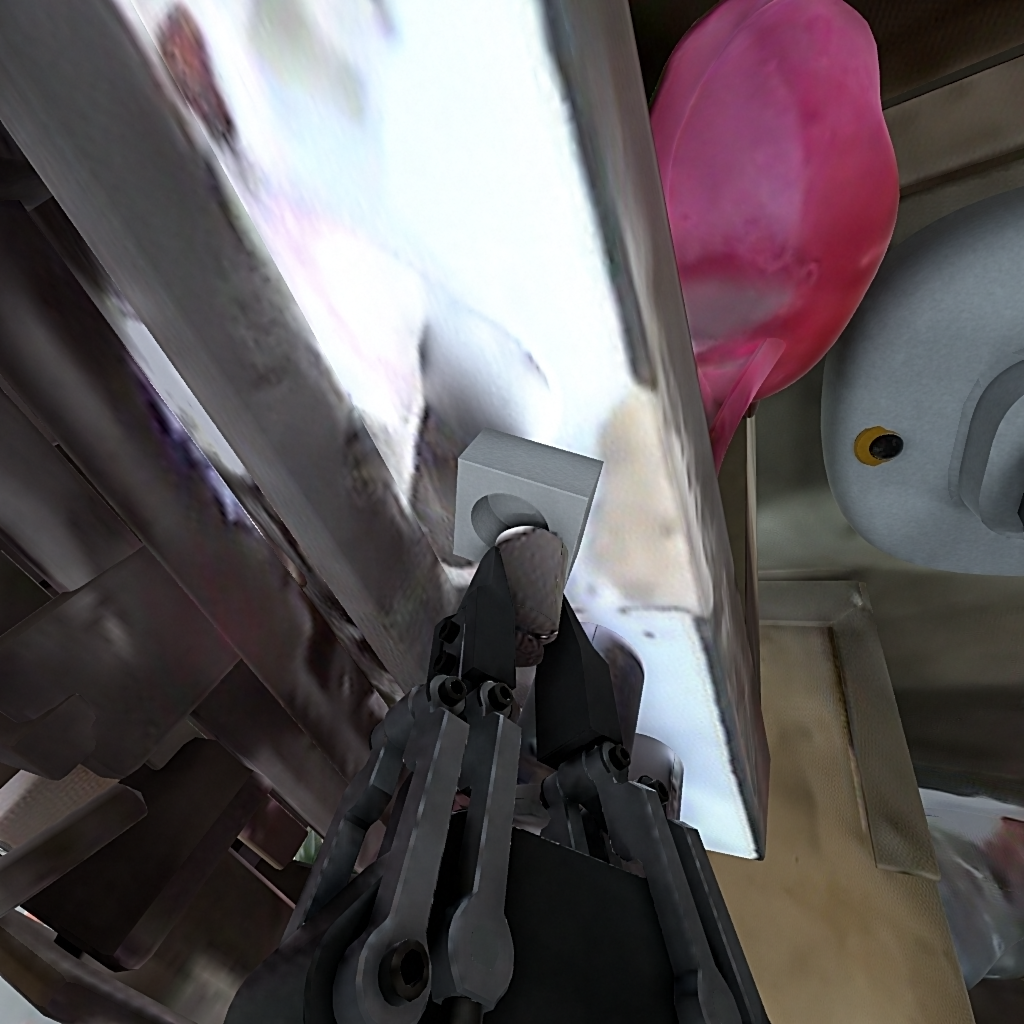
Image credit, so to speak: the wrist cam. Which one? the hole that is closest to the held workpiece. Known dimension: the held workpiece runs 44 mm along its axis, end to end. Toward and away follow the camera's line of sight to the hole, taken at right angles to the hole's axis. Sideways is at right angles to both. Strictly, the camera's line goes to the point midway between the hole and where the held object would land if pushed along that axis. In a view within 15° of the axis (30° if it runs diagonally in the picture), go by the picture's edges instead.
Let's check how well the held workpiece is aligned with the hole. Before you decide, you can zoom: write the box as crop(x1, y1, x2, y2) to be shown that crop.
crop(450, 410, 700, 660)
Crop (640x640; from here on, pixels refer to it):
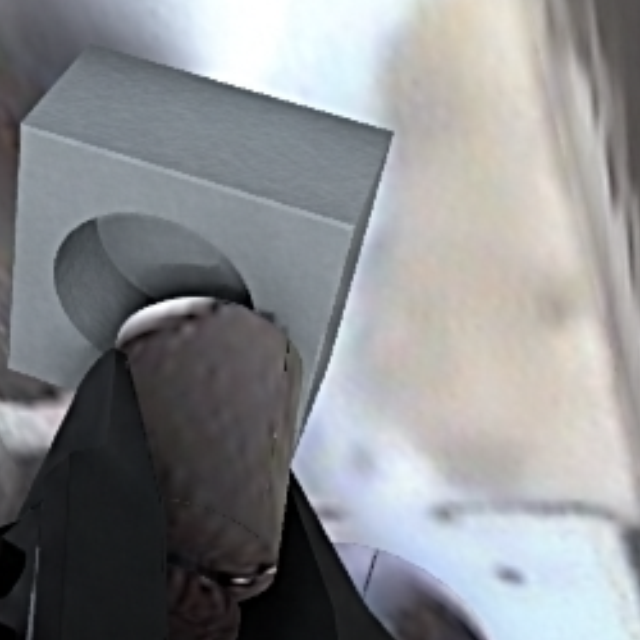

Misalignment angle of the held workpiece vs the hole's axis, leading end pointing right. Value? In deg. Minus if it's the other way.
-12

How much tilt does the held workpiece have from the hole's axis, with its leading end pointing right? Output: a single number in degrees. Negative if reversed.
-12

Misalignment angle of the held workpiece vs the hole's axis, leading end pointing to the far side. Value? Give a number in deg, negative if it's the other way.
-7

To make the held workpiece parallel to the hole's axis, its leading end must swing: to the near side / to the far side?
Far side
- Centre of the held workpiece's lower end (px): (212, 346)
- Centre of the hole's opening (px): (152, 299)
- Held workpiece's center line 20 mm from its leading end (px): (186, 464)
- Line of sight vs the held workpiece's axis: 52°
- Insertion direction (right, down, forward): [0.34, -0.57, 0.75]
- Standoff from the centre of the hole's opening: 4.7 mm
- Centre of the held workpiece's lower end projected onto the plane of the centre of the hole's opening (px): (222, 326)
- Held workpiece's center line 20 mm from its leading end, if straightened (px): (164, 441)
